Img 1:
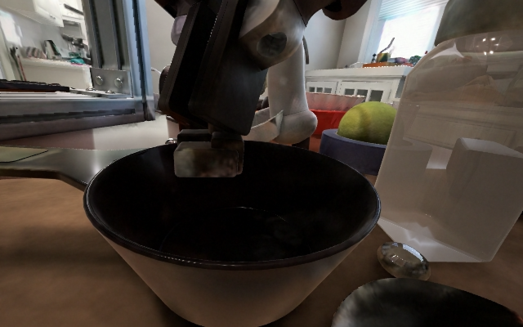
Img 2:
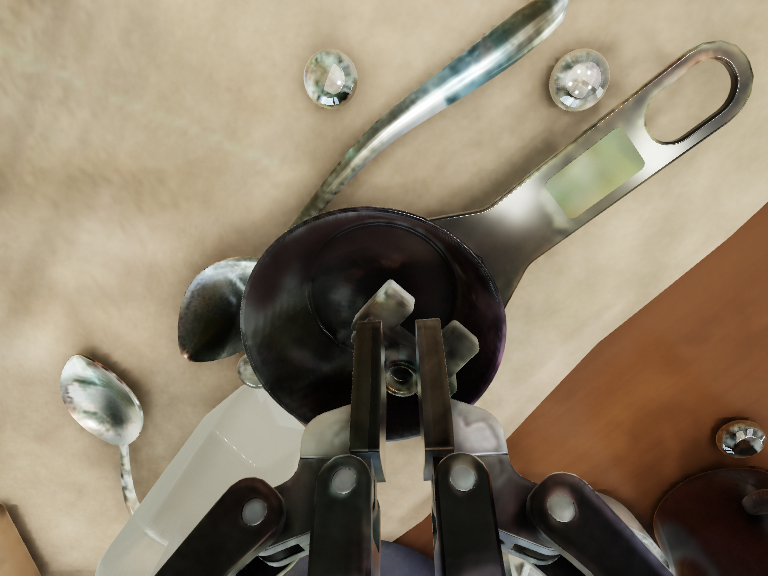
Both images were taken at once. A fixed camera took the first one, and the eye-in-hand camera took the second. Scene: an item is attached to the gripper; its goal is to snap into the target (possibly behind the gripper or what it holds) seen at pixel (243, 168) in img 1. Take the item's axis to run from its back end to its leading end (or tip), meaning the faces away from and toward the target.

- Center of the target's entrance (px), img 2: (370, 339)
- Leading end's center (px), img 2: (418, 332)
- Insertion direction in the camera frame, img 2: [0.10, -0.39, 0.91]
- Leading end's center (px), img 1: (207, 157)
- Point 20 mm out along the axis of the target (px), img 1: (246, 113)
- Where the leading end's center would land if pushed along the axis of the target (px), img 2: (418, 331)
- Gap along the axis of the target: 0.6 mm
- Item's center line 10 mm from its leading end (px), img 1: (207, 133)
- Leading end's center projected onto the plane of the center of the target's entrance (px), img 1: (207, 159)

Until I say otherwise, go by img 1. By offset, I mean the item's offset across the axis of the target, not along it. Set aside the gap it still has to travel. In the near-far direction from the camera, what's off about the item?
It's too far from the camera.

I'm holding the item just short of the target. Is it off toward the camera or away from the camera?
It's off away from the camera.
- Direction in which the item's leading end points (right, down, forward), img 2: [0.11, -0.40, 0.91]
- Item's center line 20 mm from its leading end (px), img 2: (415, 365)

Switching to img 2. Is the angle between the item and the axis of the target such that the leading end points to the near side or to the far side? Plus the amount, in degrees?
0 degrees
